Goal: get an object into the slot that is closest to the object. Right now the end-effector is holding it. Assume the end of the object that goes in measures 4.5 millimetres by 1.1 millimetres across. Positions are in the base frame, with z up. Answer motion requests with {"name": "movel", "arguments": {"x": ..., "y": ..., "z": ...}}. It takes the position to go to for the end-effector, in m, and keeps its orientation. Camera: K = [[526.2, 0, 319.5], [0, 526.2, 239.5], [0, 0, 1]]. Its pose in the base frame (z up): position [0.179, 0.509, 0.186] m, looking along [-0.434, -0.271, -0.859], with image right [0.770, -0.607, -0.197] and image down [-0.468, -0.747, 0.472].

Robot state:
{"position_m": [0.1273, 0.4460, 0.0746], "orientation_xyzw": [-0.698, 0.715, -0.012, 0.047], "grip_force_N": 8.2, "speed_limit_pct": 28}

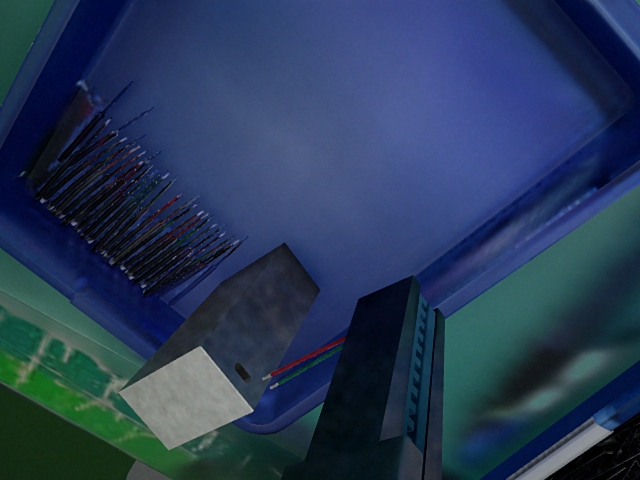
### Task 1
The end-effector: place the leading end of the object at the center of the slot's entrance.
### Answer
{"name": "movel", "arguments": {"x": 0.1193, "y": 0.4501, "z": 0.0701}}

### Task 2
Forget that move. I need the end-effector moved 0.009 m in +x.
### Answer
{"name": "movel", "arguments": {"x": 0.1363, "y": 0.4460, "z": 0.0746}}
